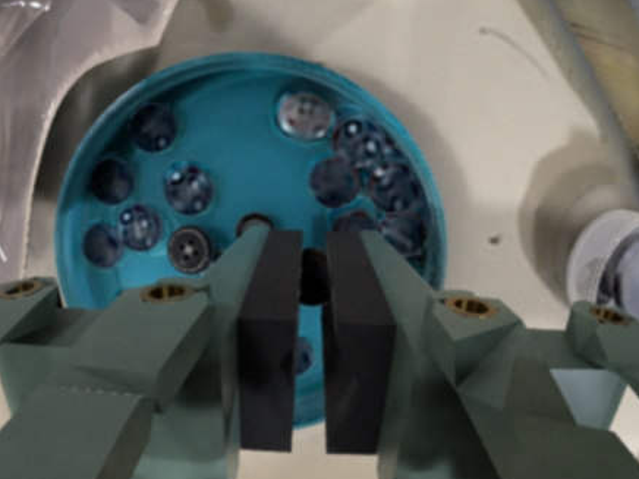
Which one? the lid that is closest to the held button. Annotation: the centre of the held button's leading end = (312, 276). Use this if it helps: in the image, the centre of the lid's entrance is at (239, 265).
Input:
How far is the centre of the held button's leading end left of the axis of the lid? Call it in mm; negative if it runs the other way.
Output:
-17
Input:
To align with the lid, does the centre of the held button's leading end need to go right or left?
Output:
Left
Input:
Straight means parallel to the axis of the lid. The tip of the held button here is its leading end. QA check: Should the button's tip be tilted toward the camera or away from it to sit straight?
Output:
The tip should be tilted 10° toward the camera.
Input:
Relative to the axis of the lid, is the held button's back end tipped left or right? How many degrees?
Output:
Left, 2°
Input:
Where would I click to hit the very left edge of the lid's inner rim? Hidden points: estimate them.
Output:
(58, 229)
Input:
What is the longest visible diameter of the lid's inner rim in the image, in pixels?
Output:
384 px
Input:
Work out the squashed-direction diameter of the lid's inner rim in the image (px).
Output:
366 px
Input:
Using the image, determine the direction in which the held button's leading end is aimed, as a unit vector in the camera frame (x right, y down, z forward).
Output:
[0.03, -0.24, 0.97]
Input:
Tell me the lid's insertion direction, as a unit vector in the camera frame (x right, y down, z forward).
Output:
[0.03, -0.41, 0.91]
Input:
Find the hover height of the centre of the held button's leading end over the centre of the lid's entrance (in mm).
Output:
4 mm
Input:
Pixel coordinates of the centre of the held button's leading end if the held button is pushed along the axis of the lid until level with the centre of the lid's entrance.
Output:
(312, 271)
